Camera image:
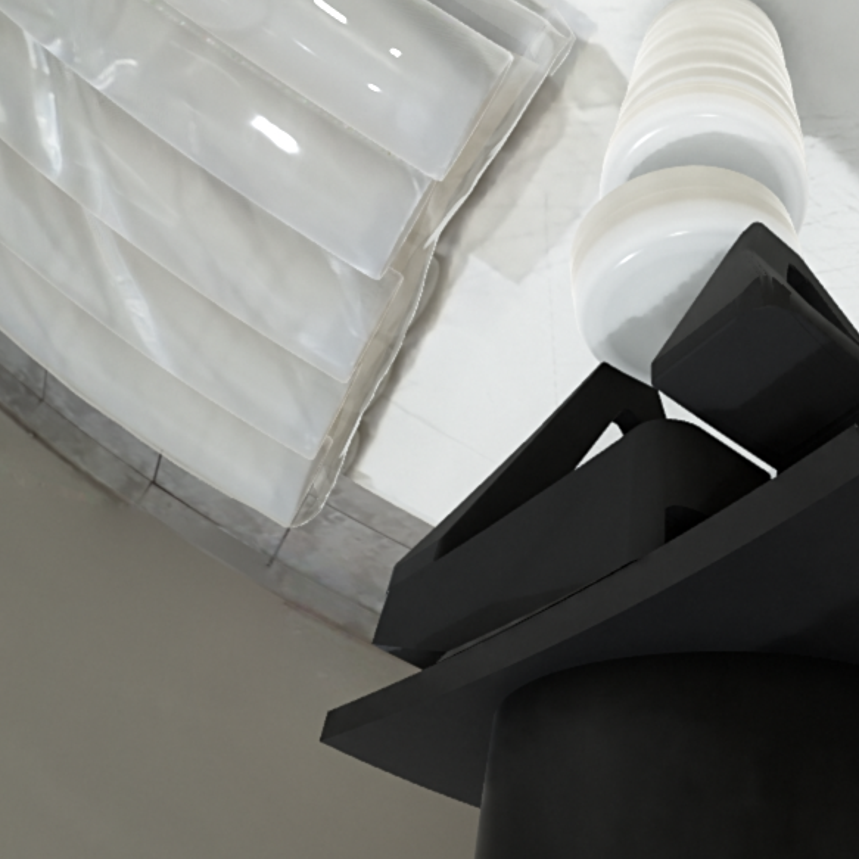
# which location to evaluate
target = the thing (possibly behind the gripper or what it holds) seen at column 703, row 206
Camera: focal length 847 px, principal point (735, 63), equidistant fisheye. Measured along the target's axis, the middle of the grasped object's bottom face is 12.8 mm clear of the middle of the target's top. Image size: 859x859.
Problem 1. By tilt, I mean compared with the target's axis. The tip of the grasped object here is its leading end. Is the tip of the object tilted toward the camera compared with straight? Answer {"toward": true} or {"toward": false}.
{"toward": true}
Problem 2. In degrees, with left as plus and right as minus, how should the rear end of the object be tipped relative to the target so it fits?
+11°
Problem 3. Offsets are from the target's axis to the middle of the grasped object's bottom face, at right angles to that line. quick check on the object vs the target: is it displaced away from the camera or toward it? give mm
away from the camera, 7.5 mm
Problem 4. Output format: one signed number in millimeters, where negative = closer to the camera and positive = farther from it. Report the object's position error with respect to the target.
7.5
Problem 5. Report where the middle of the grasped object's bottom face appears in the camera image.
(683, 258)
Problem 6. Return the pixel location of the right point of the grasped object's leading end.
(793, 250)
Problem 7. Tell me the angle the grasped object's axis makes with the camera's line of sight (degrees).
42 degrees
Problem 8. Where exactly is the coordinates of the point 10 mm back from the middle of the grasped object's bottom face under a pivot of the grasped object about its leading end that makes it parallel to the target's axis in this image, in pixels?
(681, 280)
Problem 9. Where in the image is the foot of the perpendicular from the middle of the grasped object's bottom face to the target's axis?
(702, 231)
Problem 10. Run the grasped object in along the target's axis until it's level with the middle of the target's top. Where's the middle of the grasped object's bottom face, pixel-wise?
(685, 232)
